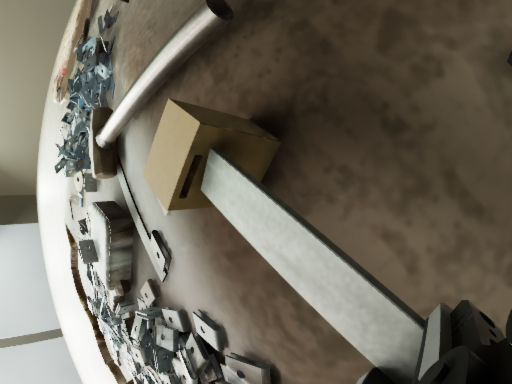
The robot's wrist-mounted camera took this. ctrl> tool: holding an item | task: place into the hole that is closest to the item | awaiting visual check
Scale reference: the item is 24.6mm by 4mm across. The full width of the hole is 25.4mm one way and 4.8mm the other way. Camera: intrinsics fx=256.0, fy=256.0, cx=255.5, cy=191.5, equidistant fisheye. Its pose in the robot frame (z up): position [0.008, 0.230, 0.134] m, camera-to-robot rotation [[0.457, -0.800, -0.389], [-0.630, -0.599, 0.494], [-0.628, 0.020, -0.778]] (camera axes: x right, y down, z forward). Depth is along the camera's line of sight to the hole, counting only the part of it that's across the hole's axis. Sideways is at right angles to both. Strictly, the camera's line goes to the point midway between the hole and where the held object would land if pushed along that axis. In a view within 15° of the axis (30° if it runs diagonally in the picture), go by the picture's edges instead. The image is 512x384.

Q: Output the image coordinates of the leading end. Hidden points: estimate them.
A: [208, 168]
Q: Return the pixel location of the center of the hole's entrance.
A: [190, 177]
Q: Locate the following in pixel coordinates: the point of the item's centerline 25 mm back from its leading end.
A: [236, 195]
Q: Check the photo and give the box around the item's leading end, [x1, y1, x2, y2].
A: [200, 146, 216, 190]
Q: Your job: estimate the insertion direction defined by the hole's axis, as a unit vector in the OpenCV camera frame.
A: [-0.65, -0.57, 0.51]
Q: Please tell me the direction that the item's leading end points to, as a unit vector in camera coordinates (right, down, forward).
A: [-0.61, -0.53, 0.58]
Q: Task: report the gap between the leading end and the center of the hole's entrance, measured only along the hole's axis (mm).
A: 1.2
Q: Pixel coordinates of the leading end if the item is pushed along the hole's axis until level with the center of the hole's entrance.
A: [206, 167]
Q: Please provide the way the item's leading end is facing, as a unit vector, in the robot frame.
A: [-0.08, 0.99, -0.08]
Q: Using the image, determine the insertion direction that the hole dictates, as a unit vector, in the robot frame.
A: [-0.04, 1.00, 0.00]
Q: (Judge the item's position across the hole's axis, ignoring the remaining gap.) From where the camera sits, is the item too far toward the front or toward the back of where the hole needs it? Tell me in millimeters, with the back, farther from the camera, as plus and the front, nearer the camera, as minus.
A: +3.4 mm
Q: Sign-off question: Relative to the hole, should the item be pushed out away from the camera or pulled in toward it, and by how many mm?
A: In toward the camera, 3.4 mm
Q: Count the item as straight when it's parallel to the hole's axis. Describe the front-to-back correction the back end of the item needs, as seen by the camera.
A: Leaning away from the camera
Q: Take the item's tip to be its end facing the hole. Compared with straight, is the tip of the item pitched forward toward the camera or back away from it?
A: The tip is pitched back away from the camera.
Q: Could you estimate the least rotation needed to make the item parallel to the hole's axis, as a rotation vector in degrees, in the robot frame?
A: [4, 0, -2]
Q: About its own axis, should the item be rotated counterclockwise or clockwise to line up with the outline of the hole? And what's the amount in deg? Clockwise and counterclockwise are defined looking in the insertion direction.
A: 10° clockwise
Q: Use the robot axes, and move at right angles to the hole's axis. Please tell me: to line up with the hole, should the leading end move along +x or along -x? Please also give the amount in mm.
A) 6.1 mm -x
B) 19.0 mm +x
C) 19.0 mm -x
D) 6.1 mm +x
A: A
